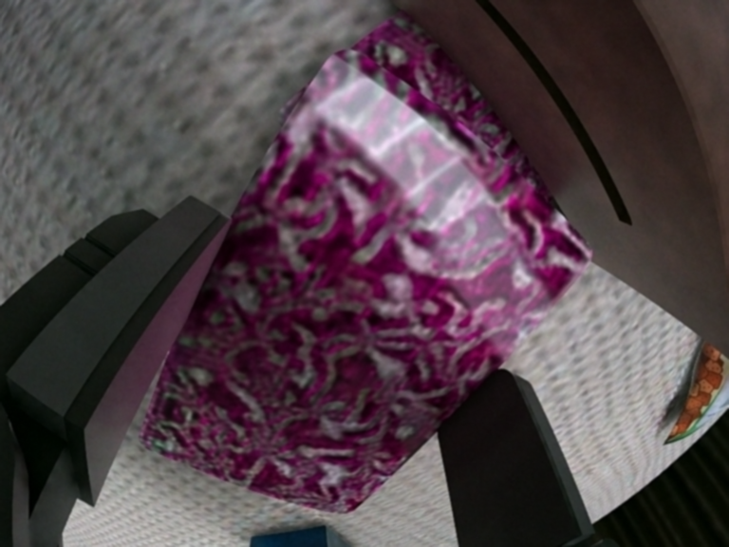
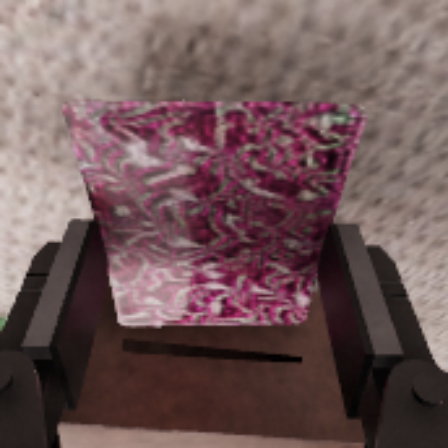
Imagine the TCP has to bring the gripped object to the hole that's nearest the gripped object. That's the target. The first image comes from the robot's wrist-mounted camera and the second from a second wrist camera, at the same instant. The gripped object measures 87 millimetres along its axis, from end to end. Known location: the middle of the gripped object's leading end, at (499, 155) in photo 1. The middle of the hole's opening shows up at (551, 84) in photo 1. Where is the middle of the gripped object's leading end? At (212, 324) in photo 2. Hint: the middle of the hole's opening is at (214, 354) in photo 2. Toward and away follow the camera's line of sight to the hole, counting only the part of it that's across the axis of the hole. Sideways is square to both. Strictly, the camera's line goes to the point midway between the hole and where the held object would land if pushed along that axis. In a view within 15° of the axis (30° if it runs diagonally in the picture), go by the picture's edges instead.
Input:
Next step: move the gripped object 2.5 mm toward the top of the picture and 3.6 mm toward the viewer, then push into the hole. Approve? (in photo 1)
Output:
No. Tilt the gripped object's back end 12° toward the top of the picture, pivoting on its leading end. Then make that move, and guide it straight in.
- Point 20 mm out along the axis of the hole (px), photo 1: (461, 167)
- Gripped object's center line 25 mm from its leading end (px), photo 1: (406, 286)
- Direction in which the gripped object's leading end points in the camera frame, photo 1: [0.55, -0.80, -0.24]
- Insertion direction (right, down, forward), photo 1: [0.71, -0.67, -0.22]
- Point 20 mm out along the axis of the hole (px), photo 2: (228, 323)
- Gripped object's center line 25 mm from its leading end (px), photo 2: (212, 281)
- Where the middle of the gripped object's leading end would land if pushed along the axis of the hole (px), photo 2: (203, 345)
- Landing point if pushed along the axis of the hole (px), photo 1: (554, 103)

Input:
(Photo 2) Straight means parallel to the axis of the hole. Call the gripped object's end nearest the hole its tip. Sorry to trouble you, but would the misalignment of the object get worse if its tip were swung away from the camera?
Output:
Yes
